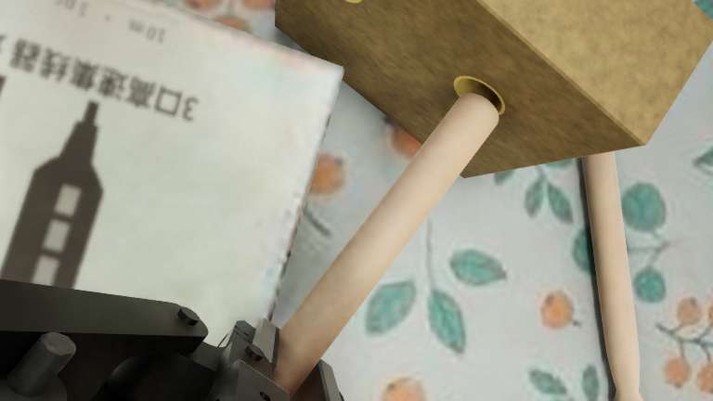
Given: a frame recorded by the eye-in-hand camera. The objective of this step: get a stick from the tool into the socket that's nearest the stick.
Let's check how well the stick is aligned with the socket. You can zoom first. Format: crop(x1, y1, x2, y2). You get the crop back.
crop(370, 30, 560, 220)
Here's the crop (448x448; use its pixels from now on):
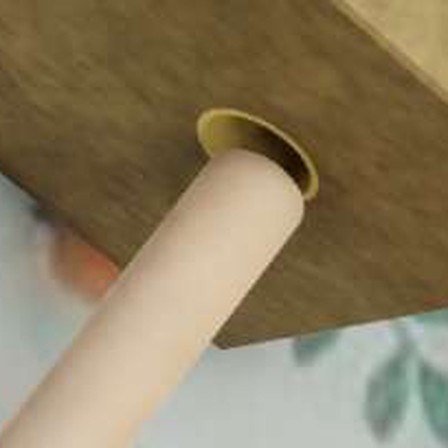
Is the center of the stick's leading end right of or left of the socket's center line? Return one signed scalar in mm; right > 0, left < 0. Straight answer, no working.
2.9
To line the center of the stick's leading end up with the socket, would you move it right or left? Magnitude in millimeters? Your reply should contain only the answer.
Left, 2.9 mm
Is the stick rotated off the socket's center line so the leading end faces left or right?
Right
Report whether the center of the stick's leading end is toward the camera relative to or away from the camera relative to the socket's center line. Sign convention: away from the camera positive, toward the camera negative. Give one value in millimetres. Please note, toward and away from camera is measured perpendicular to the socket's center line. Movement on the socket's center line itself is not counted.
-2.3
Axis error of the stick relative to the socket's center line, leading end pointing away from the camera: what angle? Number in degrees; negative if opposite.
-2
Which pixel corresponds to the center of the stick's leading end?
(270, 171)
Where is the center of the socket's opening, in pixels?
(256, 157)
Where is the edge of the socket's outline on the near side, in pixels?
(273, 131)
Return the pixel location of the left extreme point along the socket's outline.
(205, 123)
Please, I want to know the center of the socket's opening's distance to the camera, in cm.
17.0 cm
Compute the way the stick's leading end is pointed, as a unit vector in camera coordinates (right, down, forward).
[0.61, -0.79, 0.09]
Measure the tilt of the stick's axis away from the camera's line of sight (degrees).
66°
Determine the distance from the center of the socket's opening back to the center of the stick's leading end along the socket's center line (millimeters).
1.8 mm
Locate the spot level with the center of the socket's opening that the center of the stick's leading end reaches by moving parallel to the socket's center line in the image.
(276, 161)
